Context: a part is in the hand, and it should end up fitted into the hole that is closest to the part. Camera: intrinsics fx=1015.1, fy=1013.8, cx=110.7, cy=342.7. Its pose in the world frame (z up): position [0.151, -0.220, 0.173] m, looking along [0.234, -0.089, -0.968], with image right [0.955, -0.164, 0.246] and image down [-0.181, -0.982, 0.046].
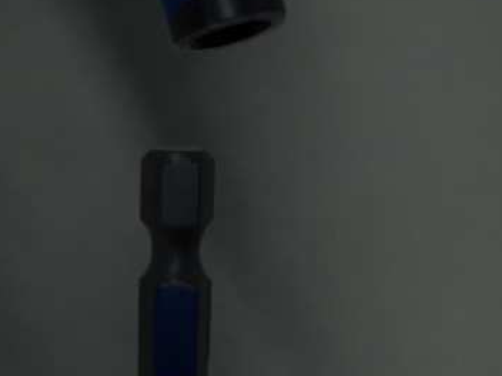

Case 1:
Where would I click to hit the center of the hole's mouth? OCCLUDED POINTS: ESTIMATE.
[230, 35]
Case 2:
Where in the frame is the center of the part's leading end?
[178, 148]
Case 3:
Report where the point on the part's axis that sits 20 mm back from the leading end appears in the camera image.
[173, 350]
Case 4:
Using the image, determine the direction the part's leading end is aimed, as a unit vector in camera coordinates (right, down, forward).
[0.01, -0.96, -0.27]
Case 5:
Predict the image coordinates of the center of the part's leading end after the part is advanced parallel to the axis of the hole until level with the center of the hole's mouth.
[159, 69]
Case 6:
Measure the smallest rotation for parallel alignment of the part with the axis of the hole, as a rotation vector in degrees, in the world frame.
[-15, -1, 11]
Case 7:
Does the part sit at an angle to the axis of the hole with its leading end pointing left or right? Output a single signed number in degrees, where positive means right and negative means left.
16
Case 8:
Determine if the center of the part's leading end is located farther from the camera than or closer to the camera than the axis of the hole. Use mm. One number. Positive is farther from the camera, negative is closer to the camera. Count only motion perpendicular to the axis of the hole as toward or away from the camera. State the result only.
6.5
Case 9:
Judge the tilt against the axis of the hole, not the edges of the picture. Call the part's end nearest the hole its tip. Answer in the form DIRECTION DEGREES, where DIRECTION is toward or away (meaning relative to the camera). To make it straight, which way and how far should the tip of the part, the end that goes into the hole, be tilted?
away 11
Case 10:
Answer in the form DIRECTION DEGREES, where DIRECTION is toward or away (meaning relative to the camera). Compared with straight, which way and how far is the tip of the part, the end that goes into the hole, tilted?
toward 11
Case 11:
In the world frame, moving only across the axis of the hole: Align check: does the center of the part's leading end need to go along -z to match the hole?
no
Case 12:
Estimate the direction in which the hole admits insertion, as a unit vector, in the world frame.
[-0.07, 1.00, -0.04]
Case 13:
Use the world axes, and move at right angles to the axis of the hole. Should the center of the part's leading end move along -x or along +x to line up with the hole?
+x
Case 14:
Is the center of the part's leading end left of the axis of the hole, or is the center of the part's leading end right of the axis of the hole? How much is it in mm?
left, 6.9 mm
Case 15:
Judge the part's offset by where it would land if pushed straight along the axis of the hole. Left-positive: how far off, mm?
6.9 mm
